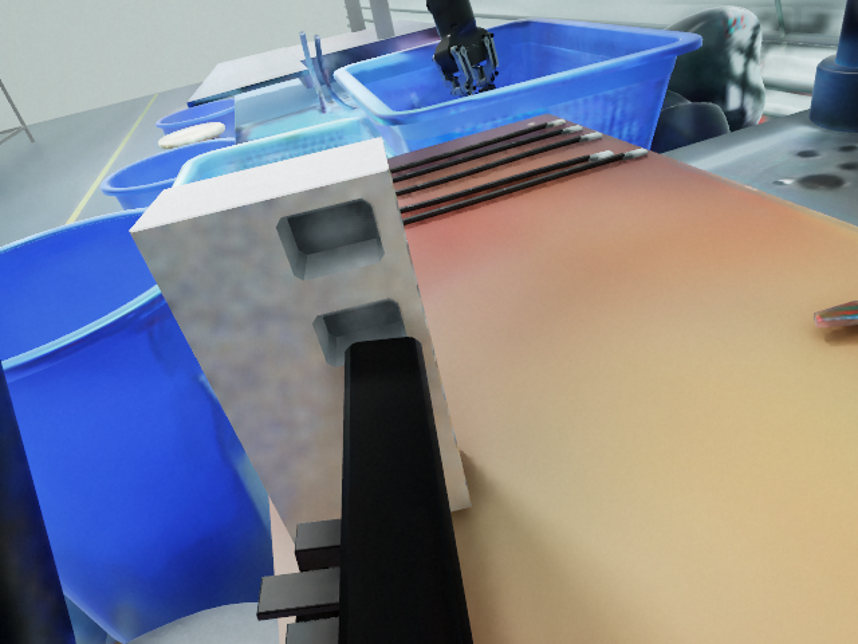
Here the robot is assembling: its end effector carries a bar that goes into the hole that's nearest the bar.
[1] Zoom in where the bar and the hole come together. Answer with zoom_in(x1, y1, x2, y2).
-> zoom_in(220, 250, 530, 560)
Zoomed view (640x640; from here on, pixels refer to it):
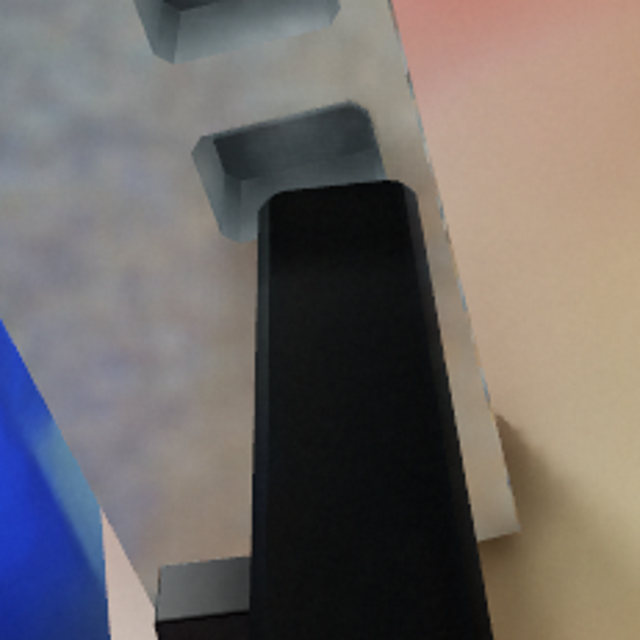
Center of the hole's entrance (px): (293, 174)
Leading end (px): (340, 221)
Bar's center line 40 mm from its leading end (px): (364, 529)
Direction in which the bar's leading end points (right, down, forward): [-0.11, -0.54, 0.84]
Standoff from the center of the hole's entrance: 6.7 mm
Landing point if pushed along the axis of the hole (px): (337, 186)
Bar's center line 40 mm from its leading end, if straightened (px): (370, 520)
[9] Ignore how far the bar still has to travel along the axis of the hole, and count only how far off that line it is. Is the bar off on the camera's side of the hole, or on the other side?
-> the other side
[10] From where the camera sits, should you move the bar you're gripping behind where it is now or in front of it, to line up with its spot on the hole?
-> In front
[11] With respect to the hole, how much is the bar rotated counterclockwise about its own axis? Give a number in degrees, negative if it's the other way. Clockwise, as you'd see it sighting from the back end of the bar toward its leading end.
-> -9
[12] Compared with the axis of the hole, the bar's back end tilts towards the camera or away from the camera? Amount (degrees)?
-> Away, 1°
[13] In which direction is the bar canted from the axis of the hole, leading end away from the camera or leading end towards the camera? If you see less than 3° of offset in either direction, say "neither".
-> neither
